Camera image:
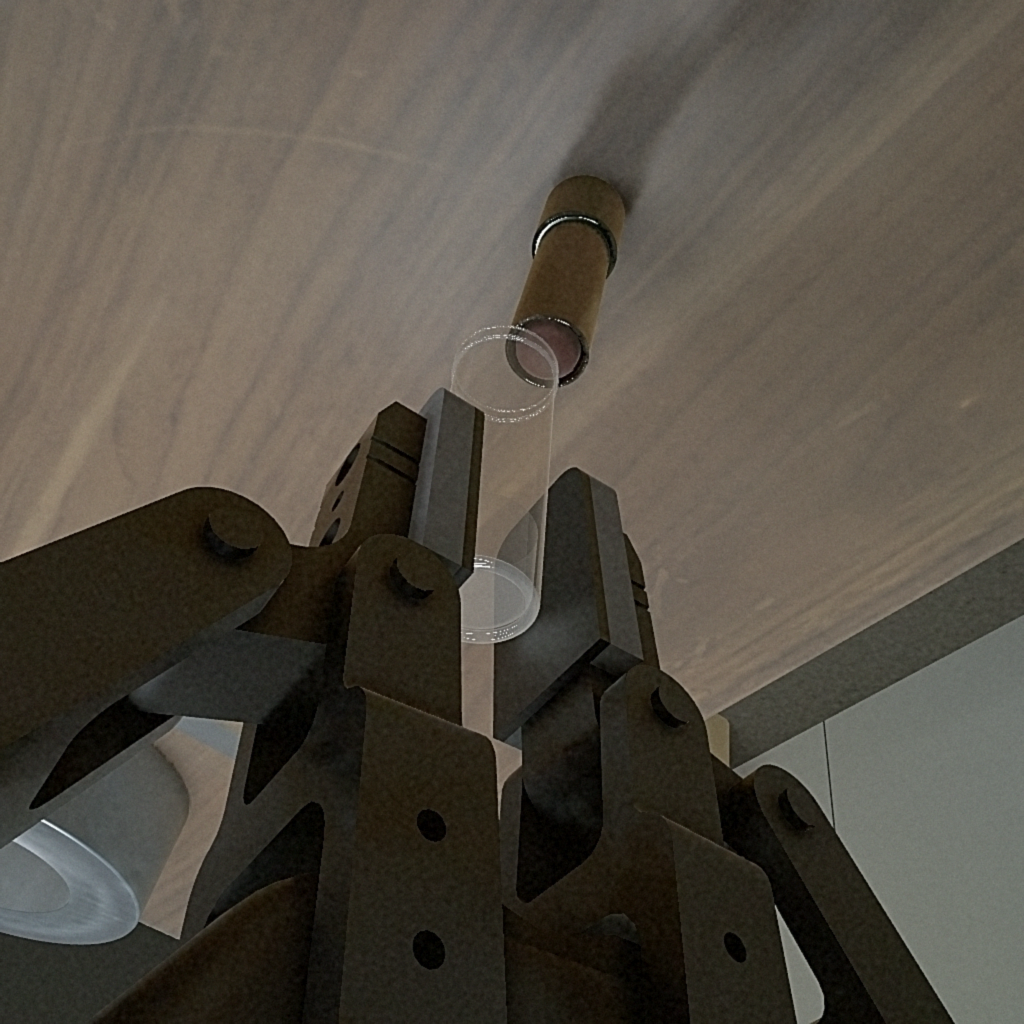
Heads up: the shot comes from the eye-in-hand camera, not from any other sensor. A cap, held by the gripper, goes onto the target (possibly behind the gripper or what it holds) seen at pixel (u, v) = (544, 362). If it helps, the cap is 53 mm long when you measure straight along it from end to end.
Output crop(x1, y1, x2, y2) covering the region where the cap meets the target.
crop(400, 270, 640, 510)
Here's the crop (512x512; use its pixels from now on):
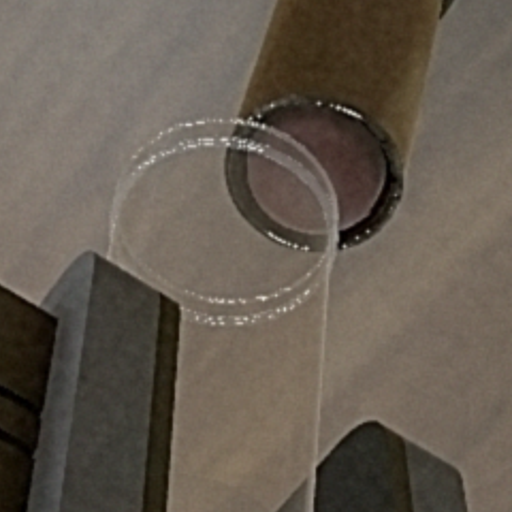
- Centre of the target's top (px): (307, 197)
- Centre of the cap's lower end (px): (226, 212)
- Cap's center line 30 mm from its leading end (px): (192, 465)
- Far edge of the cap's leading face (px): (201, 298)
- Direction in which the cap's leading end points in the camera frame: [0.07, -0.70, 0.72]
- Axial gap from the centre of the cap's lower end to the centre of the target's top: 3.8 mm
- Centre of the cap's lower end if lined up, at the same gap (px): (300, 223)
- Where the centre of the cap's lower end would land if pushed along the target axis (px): (234, 187)
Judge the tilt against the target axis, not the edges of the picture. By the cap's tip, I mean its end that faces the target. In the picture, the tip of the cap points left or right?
left
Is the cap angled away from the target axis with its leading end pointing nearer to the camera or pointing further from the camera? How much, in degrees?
Nearer, 1 degree
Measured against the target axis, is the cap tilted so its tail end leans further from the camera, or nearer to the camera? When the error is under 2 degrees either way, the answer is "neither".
neither
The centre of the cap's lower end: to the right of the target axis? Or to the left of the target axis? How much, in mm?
Left, 6.0 mm
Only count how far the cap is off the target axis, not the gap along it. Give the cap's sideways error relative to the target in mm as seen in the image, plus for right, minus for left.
-6.0 mm
